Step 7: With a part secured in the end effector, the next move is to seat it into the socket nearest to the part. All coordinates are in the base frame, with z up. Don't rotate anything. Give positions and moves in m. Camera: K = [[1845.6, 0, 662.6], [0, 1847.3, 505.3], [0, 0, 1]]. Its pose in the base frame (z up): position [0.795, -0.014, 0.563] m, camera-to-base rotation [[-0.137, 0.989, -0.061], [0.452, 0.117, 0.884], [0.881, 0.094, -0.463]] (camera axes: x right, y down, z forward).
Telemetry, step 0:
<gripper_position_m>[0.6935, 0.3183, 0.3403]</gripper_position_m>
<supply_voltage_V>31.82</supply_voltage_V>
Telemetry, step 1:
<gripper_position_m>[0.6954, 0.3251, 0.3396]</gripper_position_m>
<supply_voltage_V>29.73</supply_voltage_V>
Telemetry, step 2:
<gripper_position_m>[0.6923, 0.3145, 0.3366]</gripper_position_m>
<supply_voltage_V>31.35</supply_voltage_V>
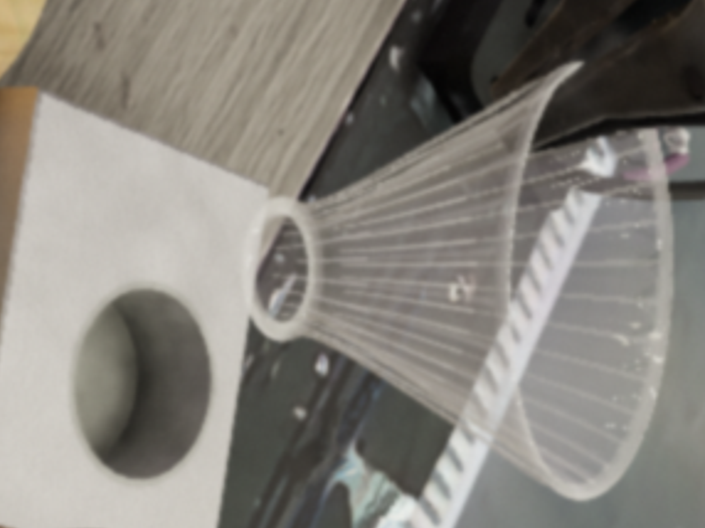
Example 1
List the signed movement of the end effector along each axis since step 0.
[-0.0012, -0.0038, -0.0037]
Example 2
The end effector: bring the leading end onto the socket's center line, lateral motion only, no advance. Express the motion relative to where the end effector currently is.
[0.0303, -0.0048, 0.0000]
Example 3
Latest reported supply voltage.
31.35 V
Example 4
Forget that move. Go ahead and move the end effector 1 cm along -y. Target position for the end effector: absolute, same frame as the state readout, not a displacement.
[0.6923, 0.3045, 0.3366]
